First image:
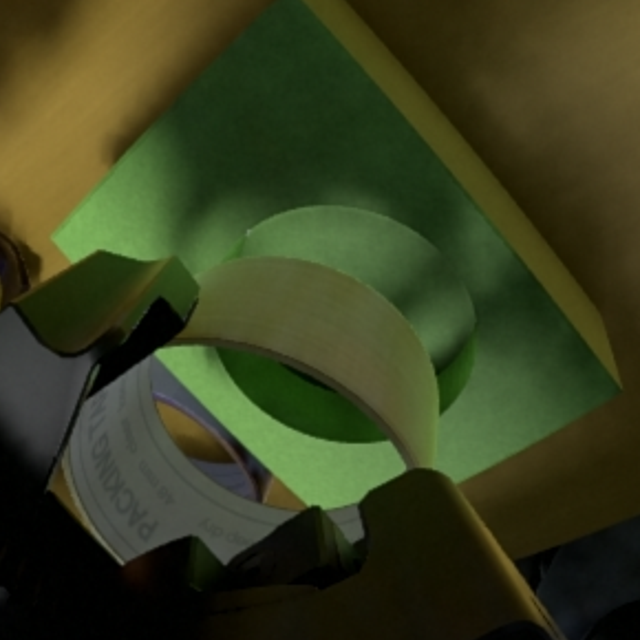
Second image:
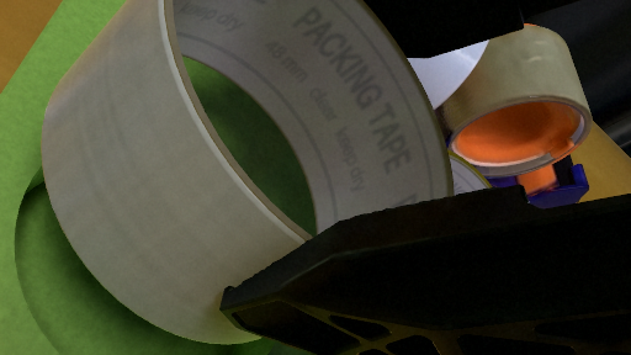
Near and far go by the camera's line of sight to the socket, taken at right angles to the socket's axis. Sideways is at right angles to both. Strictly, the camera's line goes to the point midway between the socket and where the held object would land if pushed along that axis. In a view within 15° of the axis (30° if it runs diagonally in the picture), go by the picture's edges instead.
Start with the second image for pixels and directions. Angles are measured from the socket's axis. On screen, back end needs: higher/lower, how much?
Higher, 3.5°
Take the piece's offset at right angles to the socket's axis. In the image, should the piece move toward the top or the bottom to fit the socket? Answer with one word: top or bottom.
bottom
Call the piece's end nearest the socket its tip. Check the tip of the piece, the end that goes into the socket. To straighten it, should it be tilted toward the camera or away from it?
Away from it
